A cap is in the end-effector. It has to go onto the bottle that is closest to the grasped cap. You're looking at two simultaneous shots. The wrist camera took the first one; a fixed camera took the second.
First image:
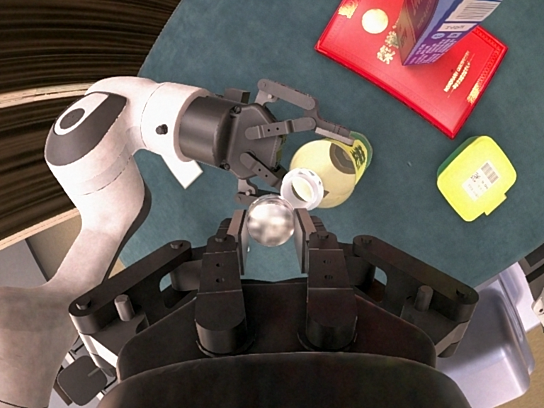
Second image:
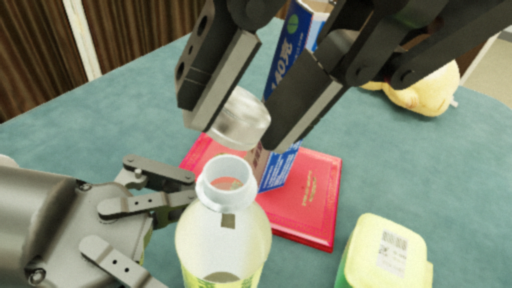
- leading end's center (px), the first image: (270, 217)
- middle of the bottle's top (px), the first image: (296, 194)
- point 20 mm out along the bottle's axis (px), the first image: (285, 203)
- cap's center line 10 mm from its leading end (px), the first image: (271, 223)
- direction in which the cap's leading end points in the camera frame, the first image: [-0.01, -0.30, 0.96]
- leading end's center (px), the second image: (226, 125)
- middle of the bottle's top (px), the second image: (227, 172)
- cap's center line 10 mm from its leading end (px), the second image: (239, 106)
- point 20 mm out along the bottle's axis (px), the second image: (229, 144)
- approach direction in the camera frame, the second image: [-0.11, 0.70, 0.71]
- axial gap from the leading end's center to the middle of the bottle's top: 35.1 mm
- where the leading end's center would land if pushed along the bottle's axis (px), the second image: (223, 179)
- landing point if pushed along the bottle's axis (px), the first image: (292, 199)
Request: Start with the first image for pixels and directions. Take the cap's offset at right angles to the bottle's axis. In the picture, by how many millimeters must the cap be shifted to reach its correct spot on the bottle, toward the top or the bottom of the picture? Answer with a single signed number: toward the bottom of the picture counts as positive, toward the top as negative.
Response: -4.2 mm
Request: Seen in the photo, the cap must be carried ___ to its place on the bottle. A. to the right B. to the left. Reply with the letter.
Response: A
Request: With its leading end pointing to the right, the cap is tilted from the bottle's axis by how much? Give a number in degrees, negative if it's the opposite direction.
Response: -26
